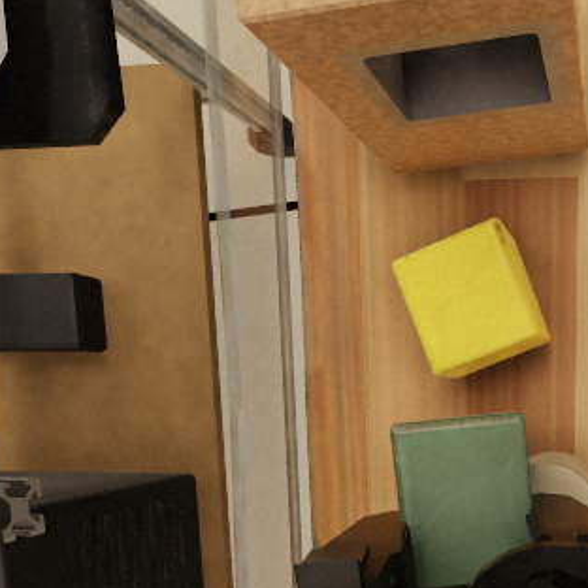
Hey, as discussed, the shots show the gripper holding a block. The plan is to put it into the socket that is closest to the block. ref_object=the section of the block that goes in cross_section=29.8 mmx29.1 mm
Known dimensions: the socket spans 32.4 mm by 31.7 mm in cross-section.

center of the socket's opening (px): [465, 82]
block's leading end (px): [459, 417]
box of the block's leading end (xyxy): [387, 410, 524, 424]
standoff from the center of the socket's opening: 0.0665 m
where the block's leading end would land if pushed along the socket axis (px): [430, 117]
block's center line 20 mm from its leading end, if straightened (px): [467, 500]
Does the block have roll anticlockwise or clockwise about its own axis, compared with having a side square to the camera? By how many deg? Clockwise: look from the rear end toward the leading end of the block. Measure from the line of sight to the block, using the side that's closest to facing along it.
3 deg anticlockwise
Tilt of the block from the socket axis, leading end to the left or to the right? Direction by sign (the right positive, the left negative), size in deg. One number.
0
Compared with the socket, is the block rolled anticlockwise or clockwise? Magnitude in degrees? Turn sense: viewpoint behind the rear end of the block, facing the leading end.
9 deg clockwise
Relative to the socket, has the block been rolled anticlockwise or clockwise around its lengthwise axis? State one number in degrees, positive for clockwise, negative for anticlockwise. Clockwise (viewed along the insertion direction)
9
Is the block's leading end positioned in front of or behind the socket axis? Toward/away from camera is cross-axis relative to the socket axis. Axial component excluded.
behind
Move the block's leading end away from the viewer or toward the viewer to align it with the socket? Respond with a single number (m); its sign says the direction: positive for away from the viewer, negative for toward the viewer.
-0.0170
